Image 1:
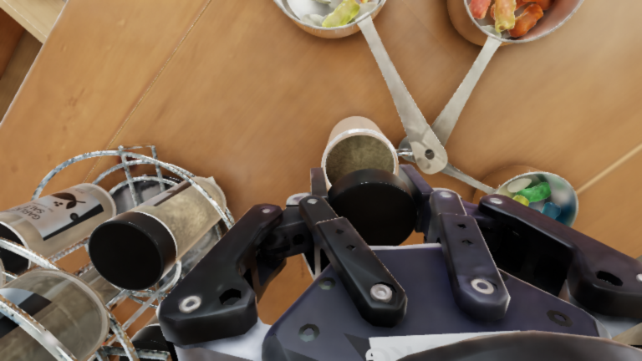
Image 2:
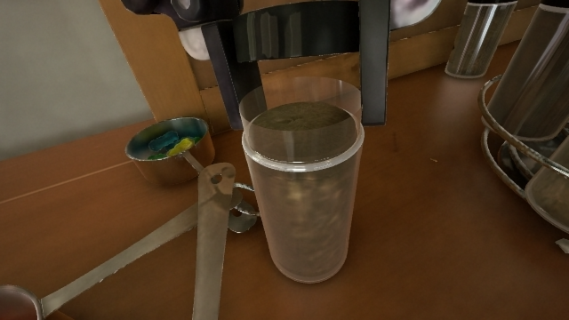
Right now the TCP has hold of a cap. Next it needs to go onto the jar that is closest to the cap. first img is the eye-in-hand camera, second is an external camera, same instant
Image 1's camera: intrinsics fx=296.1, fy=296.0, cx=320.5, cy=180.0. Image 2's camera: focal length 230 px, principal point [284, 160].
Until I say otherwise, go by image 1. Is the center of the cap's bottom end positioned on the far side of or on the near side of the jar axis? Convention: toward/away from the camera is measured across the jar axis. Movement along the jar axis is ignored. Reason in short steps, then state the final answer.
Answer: Image 1: leading end at [367, 206], jar at [359, 167]
Image 2: leading end at [300, 57], jar at [301, 124]
Let g be the gap along the axis, d the offset away from image 1's camera, and s the offset to the right in image 1
s ≈ 0.5 mm
In image 1 it looks 20.0 mm out along the axis: 0.26 g + 0.97 d - 0.01 s = 20.0
In image 2 it looks 23.8 mm out along the axis: 0.86 g + 0.5 d + 0.06 s = 23.8
Solving: g = 18.5 mm, d = 15.7 mm
Answer: Far side

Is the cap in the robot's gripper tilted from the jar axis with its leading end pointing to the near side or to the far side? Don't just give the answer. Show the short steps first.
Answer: If it were straight, the cap would be seen about 23° from end-on
It's seen about 37° from end-on
Its tail end leans 37 - 23 = 14° to the far side, so its leading end points to the near side
Answer: Near side

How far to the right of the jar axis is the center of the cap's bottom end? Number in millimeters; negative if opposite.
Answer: 0.5

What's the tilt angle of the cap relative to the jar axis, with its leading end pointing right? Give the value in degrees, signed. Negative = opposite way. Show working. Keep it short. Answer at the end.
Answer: Leading end at [367, 206]
10 mm back along its center line: [369, 218]
If it were straight, that would be at [368, 214]
The difference has a component of 0.5 px right
At about 2.1 px/mm, that's 0.5 / 2.1 = 0.2 mm
Its tail end leans asin(0.2 / 10) = 1° that way, so its leading end points left
Answer: -1
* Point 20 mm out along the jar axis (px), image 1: [361, 178]
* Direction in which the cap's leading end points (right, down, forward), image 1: [0.00, -0.52, 0.85]
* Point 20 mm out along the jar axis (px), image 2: [297, 66]
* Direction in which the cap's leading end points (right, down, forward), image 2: [0.08, 0.91, 0.40]
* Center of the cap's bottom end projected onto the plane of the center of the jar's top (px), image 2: [303, 104]
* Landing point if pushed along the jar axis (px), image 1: [365, 193]
